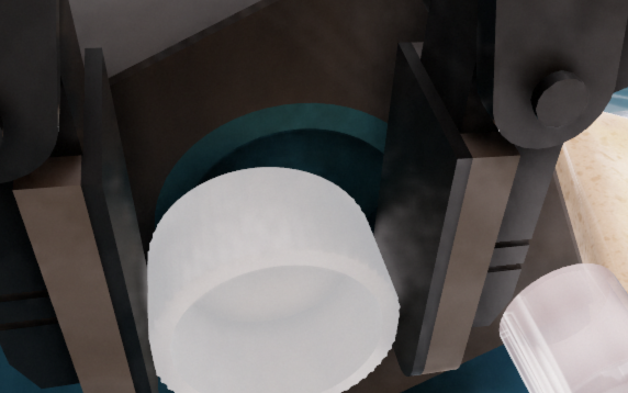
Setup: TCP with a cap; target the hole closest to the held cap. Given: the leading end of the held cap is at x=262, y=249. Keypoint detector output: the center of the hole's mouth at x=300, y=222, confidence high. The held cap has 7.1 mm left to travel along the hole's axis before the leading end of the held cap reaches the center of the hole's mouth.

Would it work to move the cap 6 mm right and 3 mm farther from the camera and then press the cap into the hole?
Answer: Yes. It's already straight, so go ahead.
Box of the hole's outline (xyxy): [184, 128, 406, 298]
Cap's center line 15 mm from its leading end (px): x=278, y=326
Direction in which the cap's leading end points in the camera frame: [-0.28, -0.70, 0.66]
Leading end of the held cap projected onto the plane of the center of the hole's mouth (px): x=256, y=216
